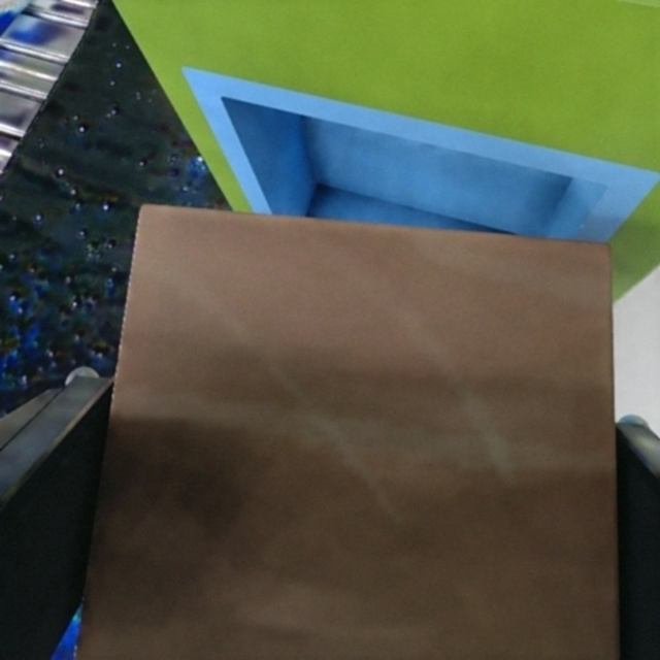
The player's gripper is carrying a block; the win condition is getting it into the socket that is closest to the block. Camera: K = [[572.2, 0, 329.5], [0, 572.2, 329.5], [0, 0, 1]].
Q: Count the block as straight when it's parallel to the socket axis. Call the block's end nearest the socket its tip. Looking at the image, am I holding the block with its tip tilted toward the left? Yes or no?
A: Yes
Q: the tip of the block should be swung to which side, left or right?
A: right
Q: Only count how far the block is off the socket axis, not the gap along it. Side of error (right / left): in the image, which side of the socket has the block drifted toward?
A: Left
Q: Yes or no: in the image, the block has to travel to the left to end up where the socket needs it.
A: No
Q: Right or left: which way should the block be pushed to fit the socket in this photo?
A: It should be pushed to the right.
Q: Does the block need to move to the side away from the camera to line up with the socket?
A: Yes
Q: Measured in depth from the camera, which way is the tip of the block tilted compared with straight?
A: Toward the camera
